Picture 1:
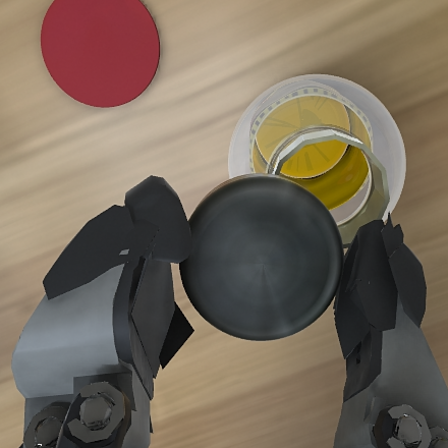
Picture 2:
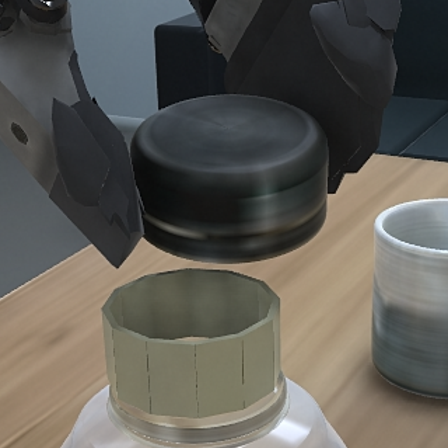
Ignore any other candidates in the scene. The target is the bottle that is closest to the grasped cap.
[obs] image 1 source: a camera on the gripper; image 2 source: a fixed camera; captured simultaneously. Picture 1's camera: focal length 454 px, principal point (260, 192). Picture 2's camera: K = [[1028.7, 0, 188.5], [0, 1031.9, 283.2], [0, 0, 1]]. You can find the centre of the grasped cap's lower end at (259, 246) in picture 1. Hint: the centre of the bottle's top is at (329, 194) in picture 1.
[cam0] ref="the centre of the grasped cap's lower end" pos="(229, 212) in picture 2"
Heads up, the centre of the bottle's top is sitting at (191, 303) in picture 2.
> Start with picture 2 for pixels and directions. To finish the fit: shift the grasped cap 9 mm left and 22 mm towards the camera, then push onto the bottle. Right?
Not yet. Tilt the grasped cap's back end 10 deg away from the camera, pivoting on its leading end. Then make that move, and slide it straight on.
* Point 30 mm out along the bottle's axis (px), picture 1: (341, 225)
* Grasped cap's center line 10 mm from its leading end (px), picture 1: (260, 254)
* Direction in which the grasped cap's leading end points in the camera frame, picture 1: [-0.05, -0.09, 1.00]
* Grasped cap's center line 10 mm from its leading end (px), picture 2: (228, 171)
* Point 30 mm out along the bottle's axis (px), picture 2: (184, 158)
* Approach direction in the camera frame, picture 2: [0.04, 0.91, 0.41]
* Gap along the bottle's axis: 11 mm
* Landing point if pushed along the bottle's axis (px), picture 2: (230, 259)
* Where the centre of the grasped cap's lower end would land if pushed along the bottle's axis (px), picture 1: (261, 234)
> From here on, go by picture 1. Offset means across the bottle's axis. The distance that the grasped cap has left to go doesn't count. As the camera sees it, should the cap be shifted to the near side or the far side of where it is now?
the near side
